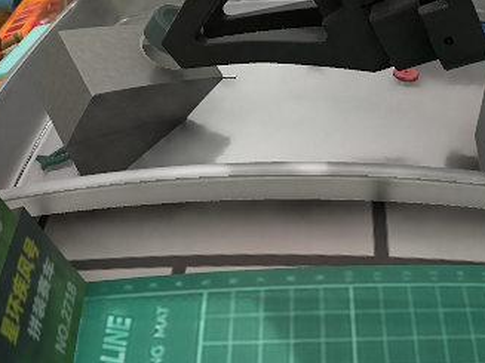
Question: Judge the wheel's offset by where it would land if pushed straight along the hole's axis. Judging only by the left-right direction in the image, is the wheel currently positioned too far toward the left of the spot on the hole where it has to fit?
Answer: Yes
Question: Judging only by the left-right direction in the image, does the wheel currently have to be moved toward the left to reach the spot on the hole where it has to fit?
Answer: No
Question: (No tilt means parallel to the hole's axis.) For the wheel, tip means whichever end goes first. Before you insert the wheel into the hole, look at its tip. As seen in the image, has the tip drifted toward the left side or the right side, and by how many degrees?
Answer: The right side, 4 degrees
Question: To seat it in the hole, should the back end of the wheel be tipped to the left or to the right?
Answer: right
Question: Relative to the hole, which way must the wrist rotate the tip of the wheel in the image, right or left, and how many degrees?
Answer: Left, 4 degrees
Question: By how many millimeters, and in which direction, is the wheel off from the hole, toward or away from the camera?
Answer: 6.4 mm toward the camera
